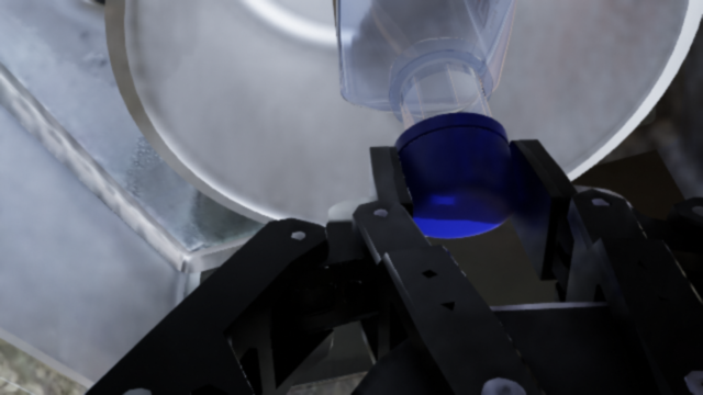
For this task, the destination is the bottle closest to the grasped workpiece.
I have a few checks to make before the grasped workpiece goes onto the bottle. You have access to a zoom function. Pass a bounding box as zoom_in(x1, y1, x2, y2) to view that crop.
zoom_in(310, 50, 540, 280)
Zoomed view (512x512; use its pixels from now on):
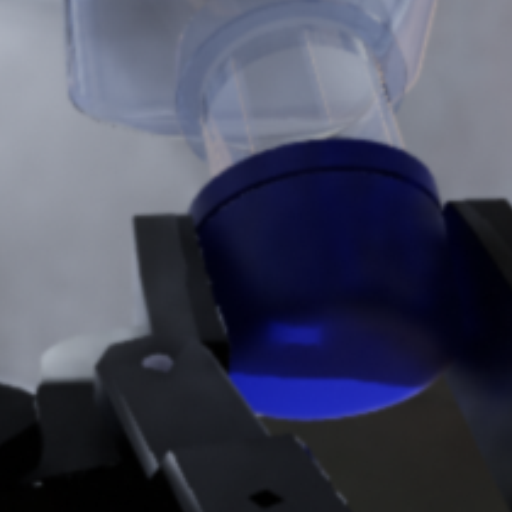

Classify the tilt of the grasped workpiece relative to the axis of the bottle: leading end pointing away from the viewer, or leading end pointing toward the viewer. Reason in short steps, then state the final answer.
Leading end at (310, 216)
20 mm back along its center line: (333, 356)
If it were straight, that would be at (342, 339)
The difference has a component of 16.8 px away from the viewer
At about 5.21 px/mm, that's 16.8 / 5.21 = 3.2 mm
Its tail end leans asin(3.2 / 20) = 9° that way, so its leading end points toward the viewer
Answer: toward

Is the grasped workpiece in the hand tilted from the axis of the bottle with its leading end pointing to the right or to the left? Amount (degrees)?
right, 4 deg

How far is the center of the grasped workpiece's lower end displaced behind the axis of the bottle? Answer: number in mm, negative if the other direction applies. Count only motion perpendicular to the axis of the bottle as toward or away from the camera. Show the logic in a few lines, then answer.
Leading end at (310, 216), bottle at (318, 199)
Gap along the axis ≈ 5.3 mm
Pushed straight on, it lands at (302, 187)
Its miss has a component of 16.4 px toward the viewer
Scale that way ≈ 5.41 px/mm
Offset = 16.4 / 5.41 = 3.0 mm
Answer: -3.0

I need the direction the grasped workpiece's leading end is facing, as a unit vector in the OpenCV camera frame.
[-0.06, -0.86, 0.50]
